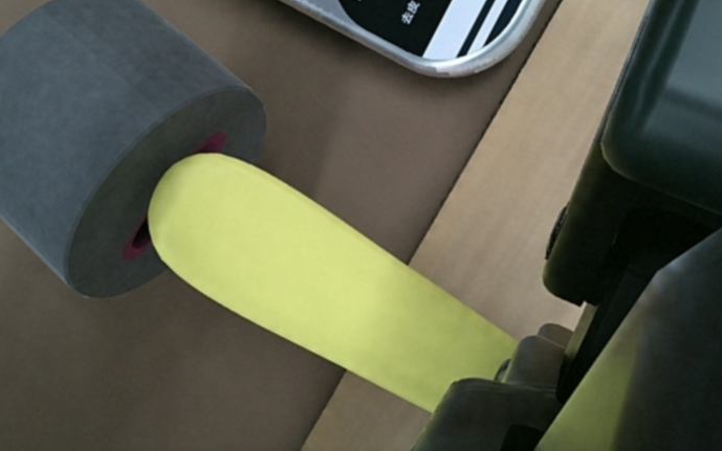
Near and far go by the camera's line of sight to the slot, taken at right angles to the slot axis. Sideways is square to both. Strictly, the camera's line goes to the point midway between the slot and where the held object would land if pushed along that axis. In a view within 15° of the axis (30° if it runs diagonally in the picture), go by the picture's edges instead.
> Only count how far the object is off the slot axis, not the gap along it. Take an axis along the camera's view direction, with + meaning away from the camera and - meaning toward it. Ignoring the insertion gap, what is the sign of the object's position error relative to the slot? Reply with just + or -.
-

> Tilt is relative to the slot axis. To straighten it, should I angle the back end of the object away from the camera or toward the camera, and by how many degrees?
Away from the camera, 5 degrees

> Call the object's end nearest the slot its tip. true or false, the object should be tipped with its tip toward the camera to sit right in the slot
true

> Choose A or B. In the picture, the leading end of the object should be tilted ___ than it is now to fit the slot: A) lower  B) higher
B

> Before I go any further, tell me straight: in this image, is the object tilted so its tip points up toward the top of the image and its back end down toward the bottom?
No
